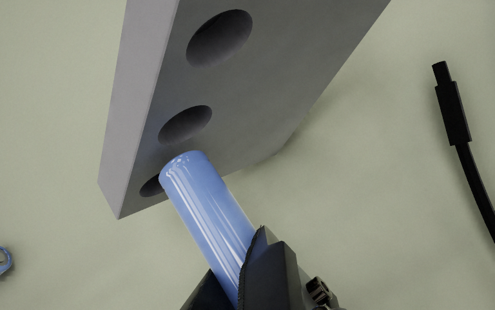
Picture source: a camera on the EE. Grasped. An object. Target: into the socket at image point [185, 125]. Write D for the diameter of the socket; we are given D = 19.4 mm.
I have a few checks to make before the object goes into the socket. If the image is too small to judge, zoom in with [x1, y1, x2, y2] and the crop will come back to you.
[70, 40, 340, 310]
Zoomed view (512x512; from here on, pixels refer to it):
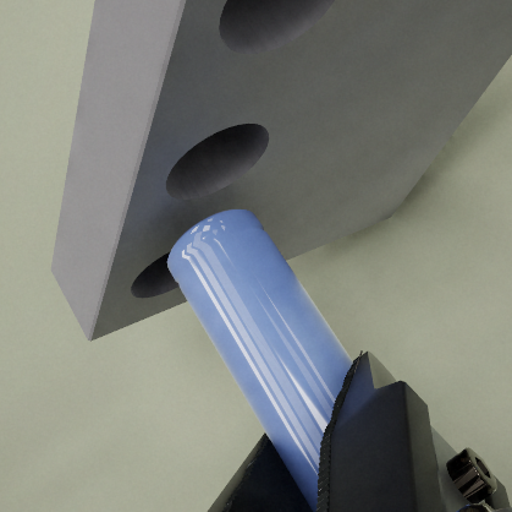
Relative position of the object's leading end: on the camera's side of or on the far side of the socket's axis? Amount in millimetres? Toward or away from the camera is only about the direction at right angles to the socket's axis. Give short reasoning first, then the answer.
Leading end at (210, 238), socket at (218, 162)
Gap along the axis ≈ 5.8 mm
Pushed straight in, it lands at (194, 213)
Its miss has a component of 30.5 px away from the camera
Scale that way ≈ 2.43 px/mm
Offset = 30.5 / 2.43 = 12.6 mm
=> far side, 12.6 mm
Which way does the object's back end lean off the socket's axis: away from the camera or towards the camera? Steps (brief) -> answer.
If it were straight, the object would be seen about 68° from end-on
It's seen about 64° from end-on
Its back end leans 68 - 64 = 4° towards the camera, so its leading end points away from the camera
=> towards
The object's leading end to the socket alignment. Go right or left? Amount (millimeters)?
right, 8.1 mm
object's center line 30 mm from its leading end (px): (298, 378)
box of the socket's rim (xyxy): [165, 123, 268, 199]
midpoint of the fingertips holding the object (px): (329, 399)
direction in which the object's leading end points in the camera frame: [-0.54, -0.76, 0.37]
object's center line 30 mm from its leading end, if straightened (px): (298, 381)
